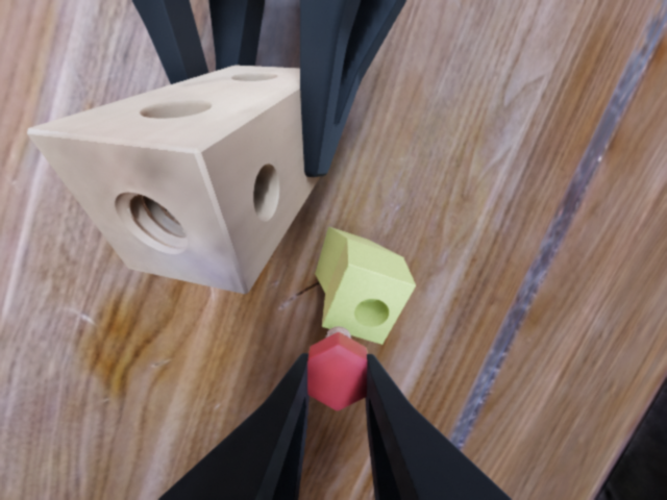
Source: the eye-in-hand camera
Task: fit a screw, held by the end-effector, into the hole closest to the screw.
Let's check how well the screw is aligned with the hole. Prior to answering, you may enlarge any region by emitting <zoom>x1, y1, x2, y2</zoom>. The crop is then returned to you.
<zoom>270, 300, 440, 470</zoom>
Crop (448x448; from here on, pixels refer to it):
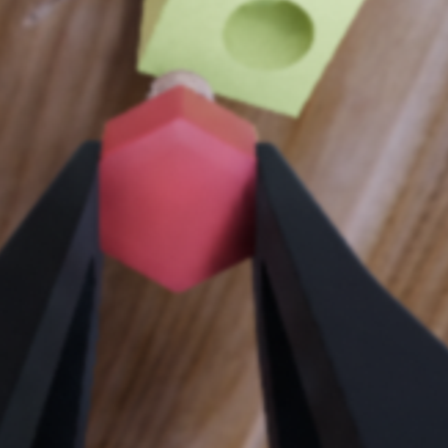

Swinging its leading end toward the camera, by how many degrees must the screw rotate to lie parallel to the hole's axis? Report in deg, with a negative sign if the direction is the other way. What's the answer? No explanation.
18

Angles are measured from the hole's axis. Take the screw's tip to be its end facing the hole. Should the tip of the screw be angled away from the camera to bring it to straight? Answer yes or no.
no

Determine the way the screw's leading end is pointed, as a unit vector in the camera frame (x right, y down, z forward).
[0.03, -0.12, 0.99]

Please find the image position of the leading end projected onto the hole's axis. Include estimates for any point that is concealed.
(270,51)

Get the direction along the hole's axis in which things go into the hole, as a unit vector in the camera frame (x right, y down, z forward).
[0.04, -0.42, 0.91]

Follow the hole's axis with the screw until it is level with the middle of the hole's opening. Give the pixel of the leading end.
(181,81)

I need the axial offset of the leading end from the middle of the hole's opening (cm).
0.47 cm

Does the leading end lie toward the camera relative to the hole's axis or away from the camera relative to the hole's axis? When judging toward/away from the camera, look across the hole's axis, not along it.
away

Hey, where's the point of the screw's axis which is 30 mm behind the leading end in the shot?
(179,194)

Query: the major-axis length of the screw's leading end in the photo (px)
67 px

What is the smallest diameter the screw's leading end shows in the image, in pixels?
63 px

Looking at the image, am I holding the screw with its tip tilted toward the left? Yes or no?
Yes

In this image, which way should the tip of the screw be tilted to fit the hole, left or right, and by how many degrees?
Right, 2 degrees

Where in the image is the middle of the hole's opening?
(268,34)

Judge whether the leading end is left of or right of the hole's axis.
left

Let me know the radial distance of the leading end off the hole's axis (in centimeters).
1.94 cm
